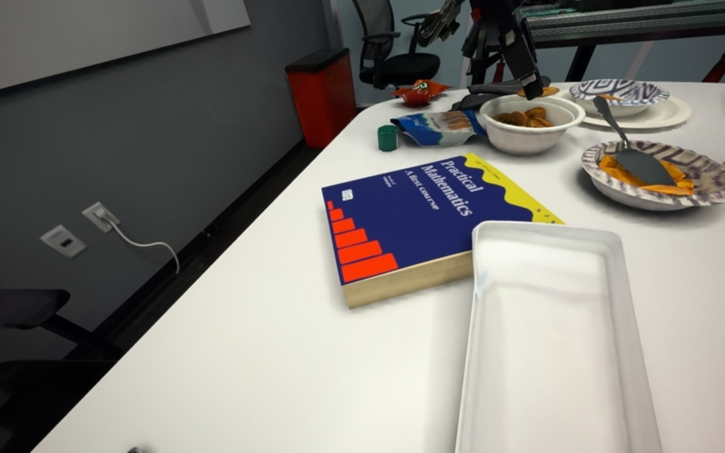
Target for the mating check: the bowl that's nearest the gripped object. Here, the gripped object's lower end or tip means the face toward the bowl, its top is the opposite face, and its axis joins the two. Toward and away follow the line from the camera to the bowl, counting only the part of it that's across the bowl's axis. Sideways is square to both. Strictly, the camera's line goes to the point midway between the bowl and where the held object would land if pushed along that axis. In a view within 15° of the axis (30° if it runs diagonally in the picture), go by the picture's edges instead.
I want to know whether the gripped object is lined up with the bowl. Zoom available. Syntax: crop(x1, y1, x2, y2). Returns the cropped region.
crop(420, 10, 630, 220)
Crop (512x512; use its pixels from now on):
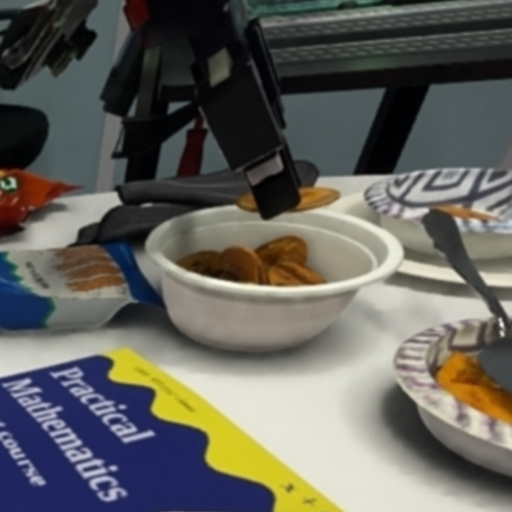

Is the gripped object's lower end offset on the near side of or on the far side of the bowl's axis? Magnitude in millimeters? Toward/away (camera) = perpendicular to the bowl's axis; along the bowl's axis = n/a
Unclear from this view: somewhere between 17.0 mm to the near side and 6.0 mm to the near side. I'd look again from closer, or from another side.

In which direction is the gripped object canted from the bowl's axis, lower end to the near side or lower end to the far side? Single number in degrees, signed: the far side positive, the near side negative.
6

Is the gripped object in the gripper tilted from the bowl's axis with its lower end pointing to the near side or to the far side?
Far side

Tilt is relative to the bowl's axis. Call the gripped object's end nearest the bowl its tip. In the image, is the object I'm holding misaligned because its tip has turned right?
Yes

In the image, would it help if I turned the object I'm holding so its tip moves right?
No

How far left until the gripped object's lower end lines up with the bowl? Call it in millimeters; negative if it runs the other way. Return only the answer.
3.2

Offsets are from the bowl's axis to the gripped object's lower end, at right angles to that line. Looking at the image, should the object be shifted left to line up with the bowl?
Yes

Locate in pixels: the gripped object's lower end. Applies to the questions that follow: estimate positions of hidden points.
[285, 204]

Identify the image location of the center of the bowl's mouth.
[266, 242]

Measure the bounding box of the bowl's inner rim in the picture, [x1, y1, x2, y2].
[157, 208, 390, 286]

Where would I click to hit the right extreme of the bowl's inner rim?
[390, 251]

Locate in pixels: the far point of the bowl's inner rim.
[278, 208]

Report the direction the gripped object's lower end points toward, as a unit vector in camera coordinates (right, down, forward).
[0.26, 0.68, 0.69]

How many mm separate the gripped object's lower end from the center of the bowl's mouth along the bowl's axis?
28.6 mm

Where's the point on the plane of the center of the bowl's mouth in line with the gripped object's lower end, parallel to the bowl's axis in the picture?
[270, 248]
